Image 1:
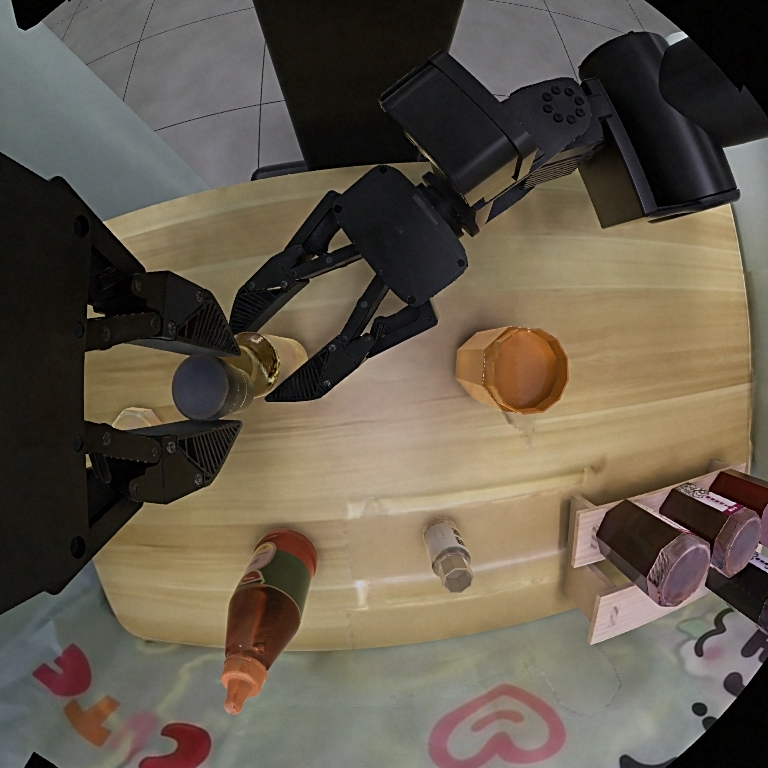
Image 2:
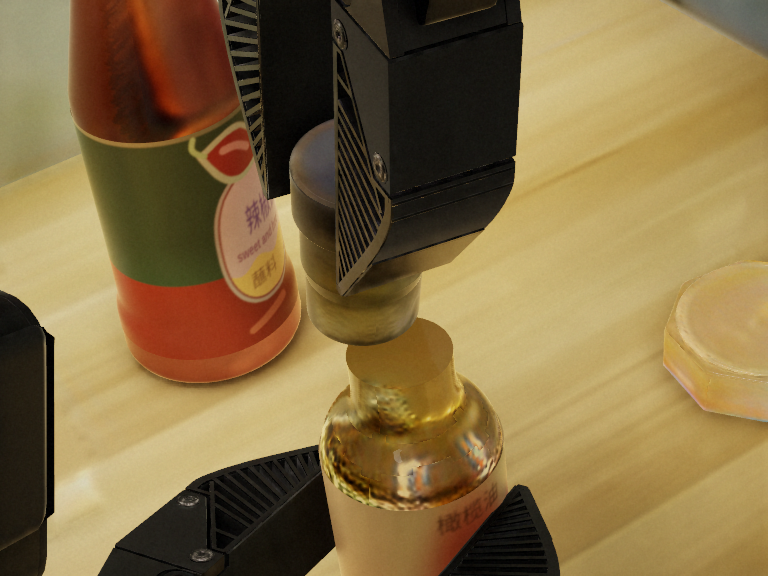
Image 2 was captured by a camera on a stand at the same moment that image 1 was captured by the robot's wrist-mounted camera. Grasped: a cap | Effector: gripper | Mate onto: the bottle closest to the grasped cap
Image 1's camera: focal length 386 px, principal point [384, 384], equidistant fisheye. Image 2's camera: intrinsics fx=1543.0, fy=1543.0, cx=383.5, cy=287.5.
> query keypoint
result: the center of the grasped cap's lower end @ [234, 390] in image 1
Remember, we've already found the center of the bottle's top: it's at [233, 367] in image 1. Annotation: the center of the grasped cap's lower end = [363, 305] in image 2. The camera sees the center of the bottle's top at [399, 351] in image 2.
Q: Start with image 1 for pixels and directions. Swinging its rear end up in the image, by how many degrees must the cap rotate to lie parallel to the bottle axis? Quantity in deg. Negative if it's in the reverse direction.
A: -8

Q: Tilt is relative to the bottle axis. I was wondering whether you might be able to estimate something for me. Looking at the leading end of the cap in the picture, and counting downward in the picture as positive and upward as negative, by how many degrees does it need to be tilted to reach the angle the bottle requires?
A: -8°

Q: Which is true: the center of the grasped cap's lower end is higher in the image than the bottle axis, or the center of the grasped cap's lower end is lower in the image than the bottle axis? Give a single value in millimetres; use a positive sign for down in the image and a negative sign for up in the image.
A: 14.0

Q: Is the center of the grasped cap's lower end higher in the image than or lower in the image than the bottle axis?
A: Lower

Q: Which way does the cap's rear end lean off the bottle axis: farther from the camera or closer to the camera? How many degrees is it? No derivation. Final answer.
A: Farther, 2 deg

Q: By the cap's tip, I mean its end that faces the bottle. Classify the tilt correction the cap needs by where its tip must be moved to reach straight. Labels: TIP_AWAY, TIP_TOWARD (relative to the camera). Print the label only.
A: TIP_AWAY
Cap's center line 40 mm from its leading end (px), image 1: [202, 388]
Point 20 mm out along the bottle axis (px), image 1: [221, 368]
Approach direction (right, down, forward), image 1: [-0.04, -0.08, 1.00]
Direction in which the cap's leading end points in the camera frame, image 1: [0.02, 0.05, 1.00]
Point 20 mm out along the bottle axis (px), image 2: [390, 284]
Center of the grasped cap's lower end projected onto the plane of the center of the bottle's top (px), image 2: [365, 321]
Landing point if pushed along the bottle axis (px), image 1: [237, 390]

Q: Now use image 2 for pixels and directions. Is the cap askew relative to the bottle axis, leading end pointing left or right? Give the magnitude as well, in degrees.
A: Left, 6 deg

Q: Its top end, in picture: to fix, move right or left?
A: left
